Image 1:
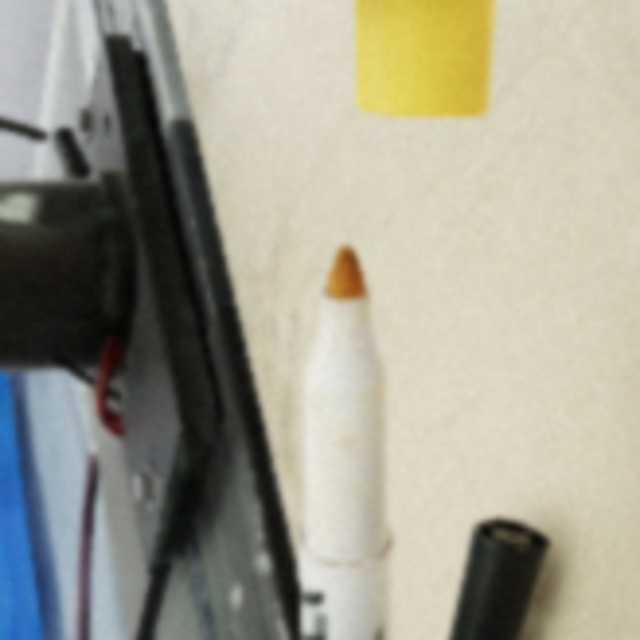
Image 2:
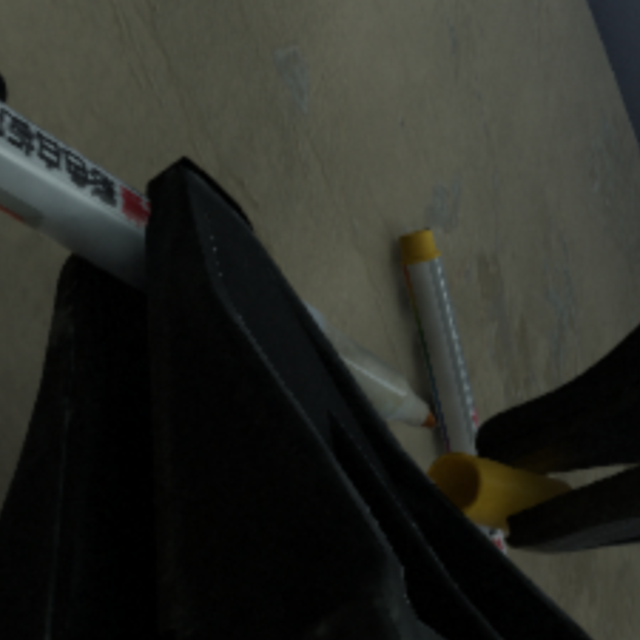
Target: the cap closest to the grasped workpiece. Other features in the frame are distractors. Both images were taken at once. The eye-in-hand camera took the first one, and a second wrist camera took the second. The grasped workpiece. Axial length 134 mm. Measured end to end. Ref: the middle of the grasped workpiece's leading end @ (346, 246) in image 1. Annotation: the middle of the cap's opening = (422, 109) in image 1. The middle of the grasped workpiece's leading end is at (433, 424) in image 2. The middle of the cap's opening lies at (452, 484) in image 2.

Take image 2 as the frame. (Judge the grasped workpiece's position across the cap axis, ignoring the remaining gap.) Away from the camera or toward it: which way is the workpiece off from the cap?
toward
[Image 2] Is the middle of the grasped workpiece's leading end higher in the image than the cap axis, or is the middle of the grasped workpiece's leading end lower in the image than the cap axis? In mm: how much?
8.2 mm higher
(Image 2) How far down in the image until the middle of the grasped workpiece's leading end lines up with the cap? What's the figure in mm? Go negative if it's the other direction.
8.2
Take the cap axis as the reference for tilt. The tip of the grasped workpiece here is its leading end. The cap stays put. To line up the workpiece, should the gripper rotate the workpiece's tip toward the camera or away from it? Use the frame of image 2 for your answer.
Rotate the tip 8.1° away from the camera.
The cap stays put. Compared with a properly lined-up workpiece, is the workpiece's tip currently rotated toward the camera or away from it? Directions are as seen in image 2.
The tip is rotated 8.1° toward the camera.
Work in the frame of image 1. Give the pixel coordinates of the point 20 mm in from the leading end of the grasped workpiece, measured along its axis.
(346, 429)
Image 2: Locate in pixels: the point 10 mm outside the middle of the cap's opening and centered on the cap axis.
(423, 476)
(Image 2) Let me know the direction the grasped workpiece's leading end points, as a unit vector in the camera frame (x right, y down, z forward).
[0.67, 0.40, 0.62]
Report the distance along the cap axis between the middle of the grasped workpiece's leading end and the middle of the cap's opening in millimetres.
13.3 mm
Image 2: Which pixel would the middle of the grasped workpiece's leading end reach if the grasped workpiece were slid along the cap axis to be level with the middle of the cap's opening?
(472, 437)
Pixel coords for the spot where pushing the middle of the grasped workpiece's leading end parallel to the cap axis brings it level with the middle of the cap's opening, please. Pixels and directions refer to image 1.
(346, 100)
